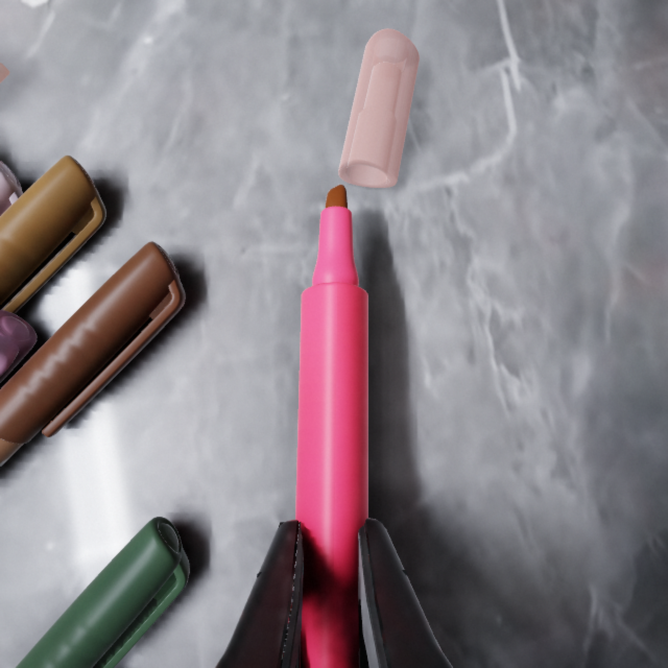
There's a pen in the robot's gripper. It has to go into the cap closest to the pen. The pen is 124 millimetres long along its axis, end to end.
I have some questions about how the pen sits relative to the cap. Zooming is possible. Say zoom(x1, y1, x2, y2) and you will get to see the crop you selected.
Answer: zoom(190, 50, 450, 310)
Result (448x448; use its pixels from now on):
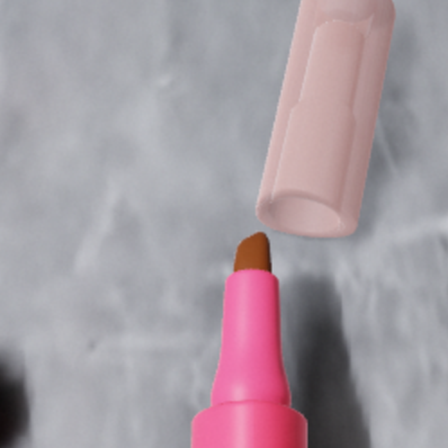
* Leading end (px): (256,231)
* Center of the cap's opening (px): (303,216)
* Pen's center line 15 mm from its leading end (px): (254,334)
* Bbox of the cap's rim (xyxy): [269, 199, 339, 232]
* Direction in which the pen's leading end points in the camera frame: [0.01, -0.98, 0.18]
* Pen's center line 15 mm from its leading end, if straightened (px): (234,335)
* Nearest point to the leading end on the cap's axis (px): (294,264)
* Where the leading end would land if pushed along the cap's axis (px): (266,179)

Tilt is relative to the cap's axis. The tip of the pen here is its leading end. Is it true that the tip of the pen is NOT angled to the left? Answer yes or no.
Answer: no

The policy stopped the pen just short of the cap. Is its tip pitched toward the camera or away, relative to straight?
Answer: Its tip is pitched away from the camera.

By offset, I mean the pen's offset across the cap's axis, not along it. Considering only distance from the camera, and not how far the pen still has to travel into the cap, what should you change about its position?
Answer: Move it farther from the camera
